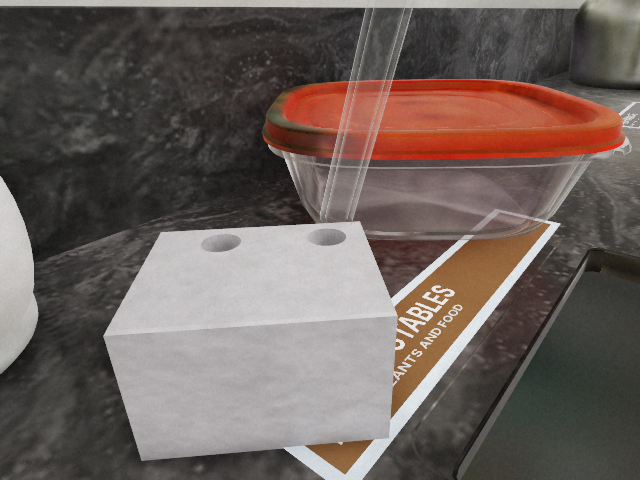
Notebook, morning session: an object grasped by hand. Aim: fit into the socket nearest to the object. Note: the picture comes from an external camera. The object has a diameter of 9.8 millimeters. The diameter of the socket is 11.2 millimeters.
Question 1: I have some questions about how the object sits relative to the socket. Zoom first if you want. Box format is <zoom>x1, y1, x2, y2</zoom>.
<zoom>240, 110, 420, 290</zoom>
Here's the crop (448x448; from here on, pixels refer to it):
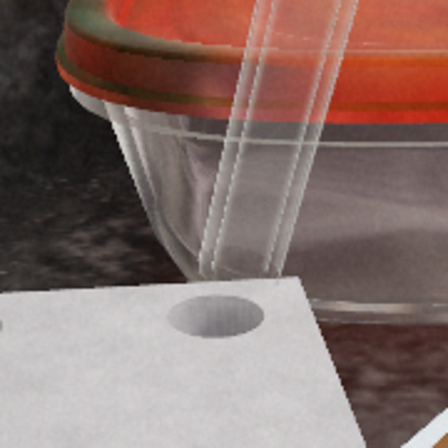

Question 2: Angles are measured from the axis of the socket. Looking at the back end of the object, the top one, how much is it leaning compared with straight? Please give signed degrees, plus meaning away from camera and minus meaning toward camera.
-11.9°

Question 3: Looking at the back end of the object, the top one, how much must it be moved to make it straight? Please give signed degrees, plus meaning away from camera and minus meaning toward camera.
+11.9°

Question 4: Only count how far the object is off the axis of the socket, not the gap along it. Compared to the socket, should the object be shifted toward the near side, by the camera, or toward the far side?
Toward the near side, 6.1 mm.

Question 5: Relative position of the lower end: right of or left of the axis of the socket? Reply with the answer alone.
right
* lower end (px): (238, 270)
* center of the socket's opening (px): (215, 315)
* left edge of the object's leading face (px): (197, 264)
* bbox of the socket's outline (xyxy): [167, 294, 264, 338]
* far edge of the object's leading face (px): (239, 247)
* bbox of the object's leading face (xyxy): [197, 246, 279, 296]
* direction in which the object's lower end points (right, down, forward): [-0.18, 0.77, 0.62]
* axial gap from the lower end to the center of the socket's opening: 2.9 mm
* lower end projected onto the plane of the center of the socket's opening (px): (238, 292)
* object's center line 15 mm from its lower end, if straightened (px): (238, 148)
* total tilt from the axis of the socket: 16.7°
